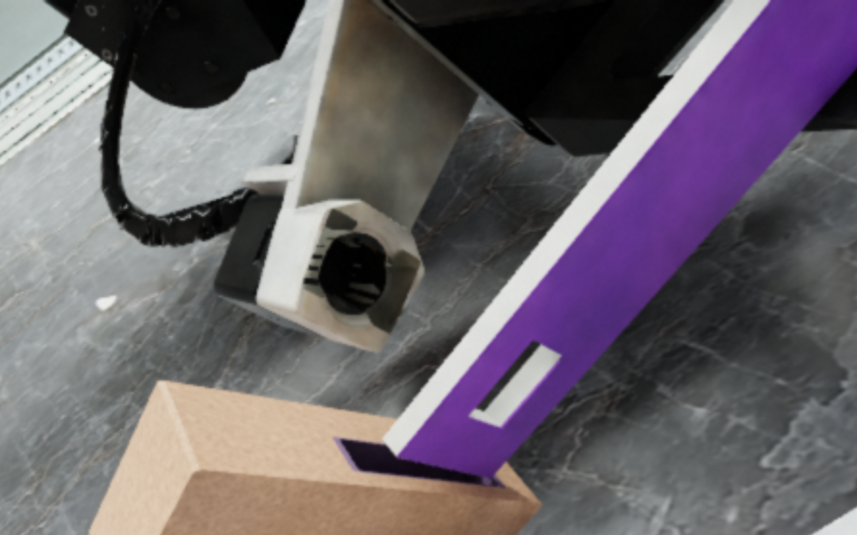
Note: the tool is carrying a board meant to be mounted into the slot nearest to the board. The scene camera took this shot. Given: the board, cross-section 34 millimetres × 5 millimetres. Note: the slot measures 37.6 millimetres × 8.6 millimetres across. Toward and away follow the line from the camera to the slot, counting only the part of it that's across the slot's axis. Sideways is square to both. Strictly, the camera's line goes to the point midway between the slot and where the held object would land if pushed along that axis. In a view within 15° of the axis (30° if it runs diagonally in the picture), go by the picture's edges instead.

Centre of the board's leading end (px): (440, 461)
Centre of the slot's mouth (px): (423, 463)
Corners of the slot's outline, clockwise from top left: (338, 438), (477, 457), (500, 486), (359, 470)
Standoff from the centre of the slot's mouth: 3.5 mm
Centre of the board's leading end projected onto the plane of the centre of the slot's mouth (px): (430, 474)
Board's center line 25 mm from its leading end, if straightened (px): (517, 355)
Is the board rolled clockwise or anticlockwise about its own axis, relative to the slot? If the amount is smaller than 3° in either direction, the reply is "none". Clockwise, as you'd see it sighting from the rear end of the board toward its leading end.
Anticlockwise
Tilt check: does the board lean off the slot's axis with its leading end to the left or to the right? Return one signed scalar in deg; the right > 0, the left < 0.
-4
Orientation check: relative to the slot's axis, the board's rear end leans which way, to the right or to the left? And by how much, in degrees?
4° right
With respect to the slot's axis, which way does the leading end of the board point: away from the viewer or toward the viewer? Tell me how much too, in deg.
10° toward
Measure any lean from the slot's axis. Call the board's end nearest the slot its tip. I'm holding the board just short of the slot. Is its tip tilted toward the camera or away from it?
Toward the camera.
